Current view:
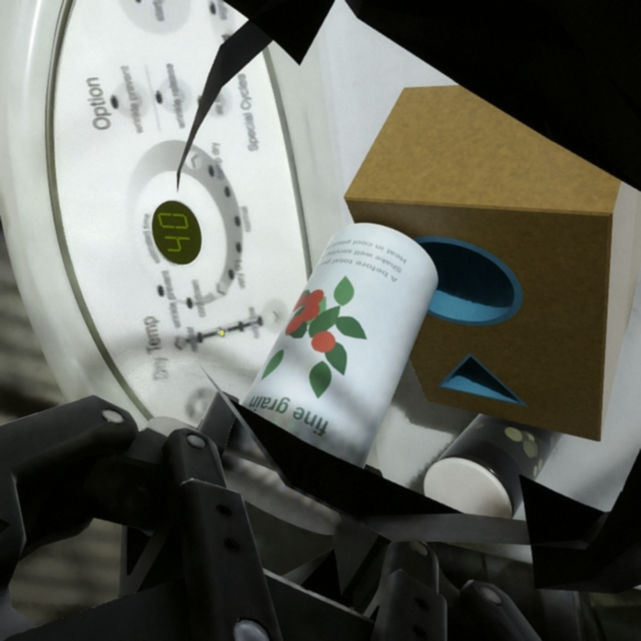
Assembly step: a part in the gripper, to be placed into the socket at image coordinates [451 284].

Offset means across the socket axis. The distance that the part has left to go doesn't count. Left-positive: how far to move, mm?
-24.9 mm
